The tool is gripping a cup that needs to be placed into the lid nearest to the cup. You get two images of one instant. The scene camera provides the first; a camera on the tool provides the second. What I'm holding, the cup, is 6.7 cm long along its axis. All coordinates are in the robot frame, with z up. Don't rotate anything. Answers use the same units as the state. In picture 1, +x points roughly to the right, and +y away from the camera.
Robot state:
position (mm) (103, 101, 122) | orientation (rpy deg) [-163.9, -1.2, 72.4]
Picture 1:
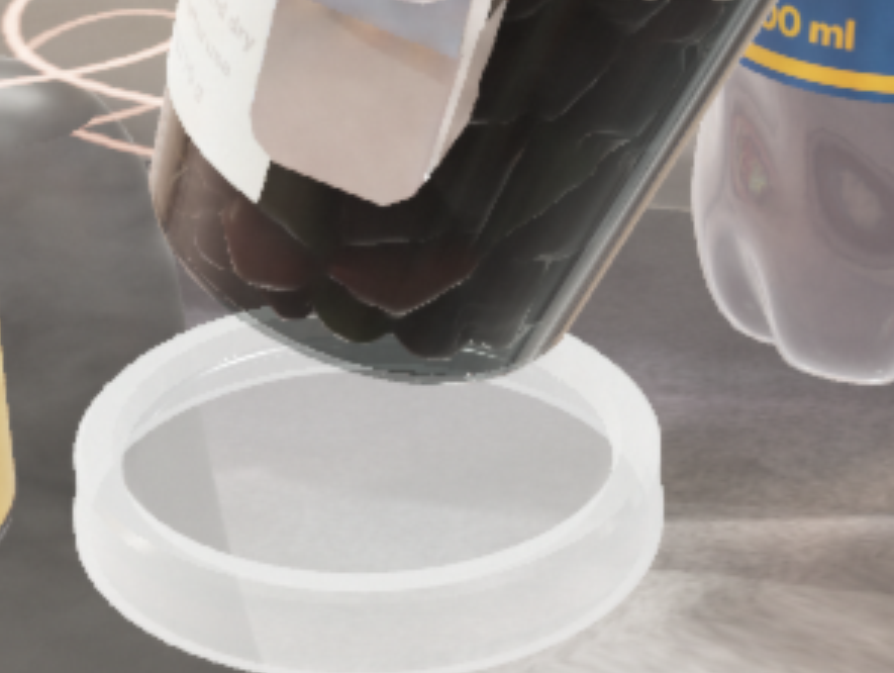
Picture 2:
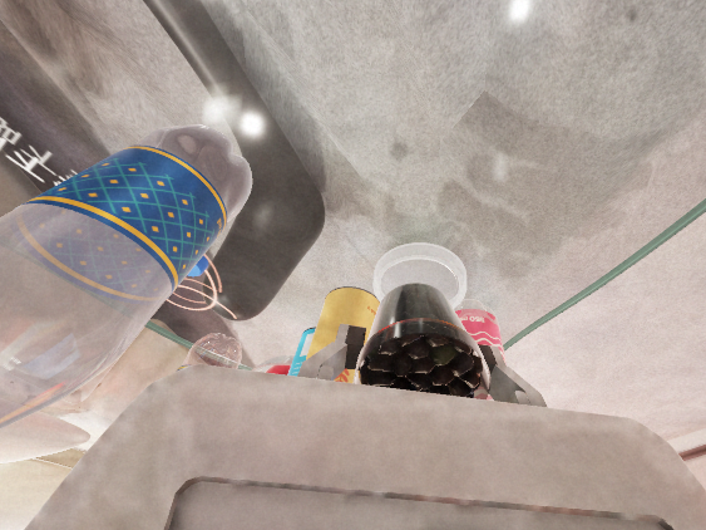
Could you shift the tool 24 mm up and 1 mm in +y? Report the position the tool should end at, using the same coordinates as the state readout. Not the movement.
(103, 102, 146)
